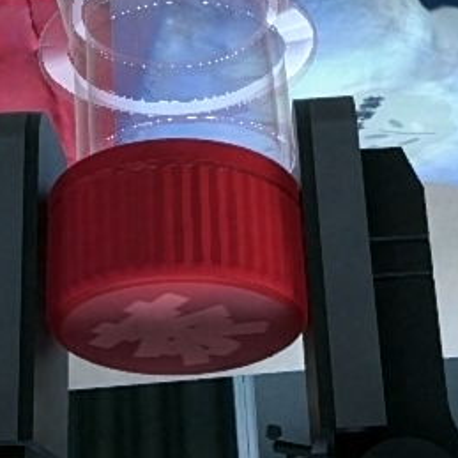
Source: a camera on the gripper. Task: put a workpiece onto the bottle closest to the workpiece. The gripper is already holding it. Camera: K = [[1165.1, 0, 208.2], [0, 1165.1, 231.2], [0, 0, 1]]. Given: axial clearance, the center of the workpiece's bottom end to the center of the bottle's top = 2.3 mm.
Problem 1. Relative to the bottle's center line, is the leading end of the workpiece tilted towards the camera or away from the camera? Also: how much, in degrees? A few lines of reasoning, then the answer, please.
If it were straight, the workpiece would be seen about 66° from end-on
It's seen about 61° from end-on
Its tail end leans 66 - 61 = 5° towards the camera, so its leading end points away from the camera
=> 5° away
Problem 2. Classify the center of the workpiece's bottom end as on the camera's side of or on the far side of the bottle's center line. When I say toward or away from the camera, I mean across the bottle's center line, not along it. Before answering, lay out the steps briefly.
Leading end at [175, 204], bottle at [187, 169]
Gap along the axis ≈ 2.3 mm
Pushed straight on, it lands at [174, 186]
Its miss has a component of 16.0 px away from the camera
Scale that way ≈ 3.74 px/mm
Offset = 16.0 / 3.74 = 4.3 mm
=> far side
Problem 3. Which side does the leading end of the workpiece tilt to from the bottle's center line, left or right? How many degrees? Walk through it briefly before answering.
Leading end at [175, 204]
10 mm back along its center line: [176, 282]
If it were straight, that would be at [180, 285]
The difference has a component of 3.6 px left
At about 8.9 px/mm, that's 3.6 / 8.9 = 0.4 mm
Its tail end leans asin(0.4 / 10) = 2° that way, so its leading end points right
=> 2° right
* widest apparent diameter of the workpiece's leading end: 253 px
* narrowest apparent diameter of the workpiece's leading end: 124 px
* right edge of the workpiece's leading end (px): [301, 200]
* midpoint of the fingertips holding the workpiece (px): [174, 184]
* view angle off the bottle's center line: 64°
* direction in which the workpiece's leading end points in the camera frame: [-0.03, -0.88, 0.47]
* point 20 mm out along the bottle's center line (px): [199, 337]
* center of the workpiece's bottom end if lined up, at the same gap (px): [188, 188]
